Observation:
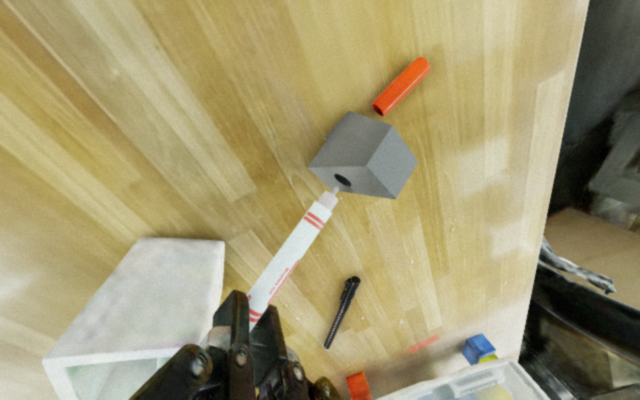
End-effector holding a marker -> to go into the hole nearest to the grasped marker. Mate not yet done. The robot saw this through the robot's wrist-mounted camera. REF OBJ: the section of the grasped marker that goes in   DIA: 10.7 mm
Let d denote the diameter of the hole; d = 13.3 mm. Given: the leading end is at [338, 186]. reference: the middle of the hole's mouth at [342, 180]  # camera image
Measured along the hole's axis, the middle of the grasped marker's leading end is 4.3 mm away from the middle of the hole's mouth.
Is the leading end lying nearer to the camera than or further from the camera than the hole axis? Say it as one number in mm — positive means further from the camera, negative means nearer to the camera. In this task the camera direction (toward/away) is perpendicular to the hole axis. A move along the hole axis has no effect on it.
+3
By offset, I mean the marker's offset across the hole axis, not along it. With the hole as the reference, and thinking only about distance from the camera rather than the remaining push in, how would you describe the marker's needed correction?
Closer to the camera
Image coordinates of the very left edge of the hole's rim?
[334, 174]
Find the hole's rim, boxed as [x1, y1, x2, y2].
[334, 174, 351, 186]
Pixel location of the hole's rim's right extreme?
[351, 186]
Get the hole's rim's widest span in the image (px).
20 px
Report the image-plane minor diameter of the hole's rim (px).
7 px
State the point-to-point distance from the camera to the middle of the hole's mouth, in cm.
14.5 cm
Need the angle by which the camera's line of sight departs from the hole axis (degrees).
71 degrees
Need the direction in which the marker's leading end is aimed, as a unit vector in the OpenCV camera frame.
[0.58, -0.80, 0.15]
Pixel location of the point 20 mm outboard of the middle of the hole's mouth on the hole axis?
[326, 204]
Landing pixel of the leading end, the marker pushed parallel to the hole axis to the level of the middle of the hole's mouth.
[341, 181]
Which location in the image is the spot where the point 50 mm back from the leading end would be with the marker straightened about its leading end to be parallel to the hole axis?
[295, 250]
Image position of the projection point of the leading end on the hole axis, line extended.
[339, 185]
